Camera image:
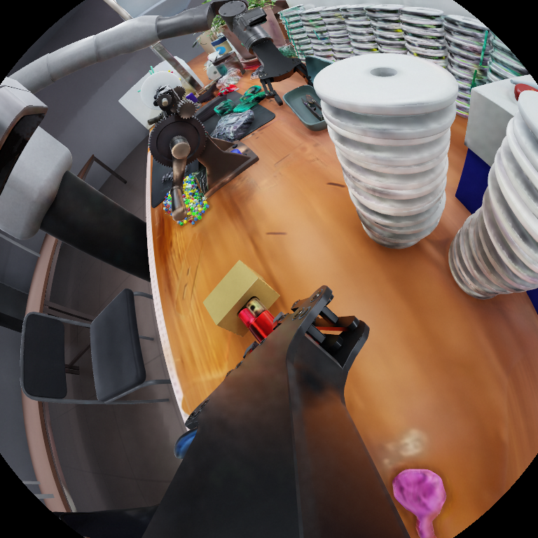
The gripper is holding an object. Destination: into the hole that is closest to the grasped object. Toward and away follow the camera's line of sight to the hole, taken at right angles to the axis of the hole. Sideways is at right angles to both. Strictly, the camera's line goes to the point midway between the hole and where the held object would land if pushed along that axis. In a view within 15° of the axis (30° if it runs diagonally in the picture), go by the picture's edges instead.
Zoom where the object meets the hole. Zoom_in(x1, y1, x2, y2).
zoom_in(210, 260, 310, 360)
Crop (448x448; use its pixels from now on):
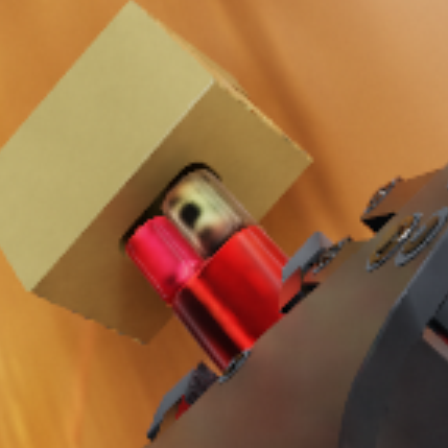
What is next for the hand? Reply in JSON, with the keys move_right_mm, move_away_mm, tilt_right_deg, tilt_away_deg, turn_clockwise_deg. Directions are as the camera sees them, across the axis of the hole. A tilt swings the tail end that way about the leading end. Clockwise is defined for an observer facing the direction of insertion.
{"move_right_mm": 0.0, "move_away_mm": 2.0, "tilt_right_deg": 1, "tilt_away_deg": -5, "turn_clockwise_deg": 0}
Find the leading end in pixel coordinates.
(168, 211)
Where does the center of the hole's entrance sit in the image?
(171, 215)
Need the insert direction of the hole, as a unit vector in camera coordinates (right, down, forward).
[-0.54, -0.45, 0.71]
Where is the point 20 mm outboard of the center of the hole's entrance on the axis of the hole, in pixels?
(228, 281)
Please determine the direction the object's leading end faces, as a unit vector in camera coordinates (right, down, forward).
[-0.56, -0.51, 0.65]
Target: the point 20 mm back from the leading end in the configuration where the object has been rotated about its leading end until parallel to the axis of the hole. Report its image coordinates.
(226, 278)
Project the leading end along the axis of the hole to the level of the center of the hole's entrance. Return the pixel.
(166, 209)
